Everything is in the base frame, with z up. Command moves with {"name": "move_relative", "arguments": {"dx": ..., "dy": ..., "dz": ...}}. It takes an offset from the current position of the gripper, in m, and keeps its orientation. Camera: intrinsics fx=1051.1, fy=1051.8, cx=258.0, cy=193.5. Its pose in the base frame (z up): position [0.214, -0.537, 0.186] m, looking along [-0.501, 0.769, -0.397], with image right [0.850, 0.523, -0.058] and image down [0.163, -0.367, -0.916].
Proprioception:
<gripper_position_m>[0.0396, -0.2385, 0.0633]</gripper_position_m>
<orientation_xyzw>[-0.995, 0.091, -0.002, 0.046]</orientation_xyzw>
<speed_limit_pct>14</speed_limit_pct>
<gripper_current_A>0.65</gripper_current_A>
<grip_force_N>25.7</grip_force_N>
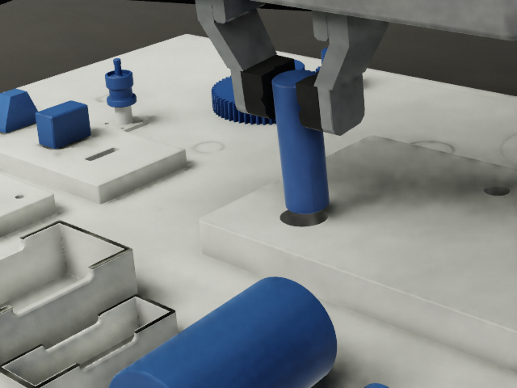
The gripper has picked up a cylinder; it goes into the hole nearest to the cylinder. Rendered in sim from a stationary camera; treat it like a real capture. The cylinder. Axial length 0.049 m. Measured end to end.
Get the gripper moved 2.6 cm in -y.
{"name": "move_relative", "arguments": {"dx": 0.0000, "dy": -0.0260, "dz": 0.0000}}
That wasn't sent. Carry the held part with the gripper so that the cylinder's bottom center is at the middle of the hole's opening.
{"name": "move_relative", "arguments": {"dx": 0.0000, "dy": -0.0028, "dz": -0.0036}}
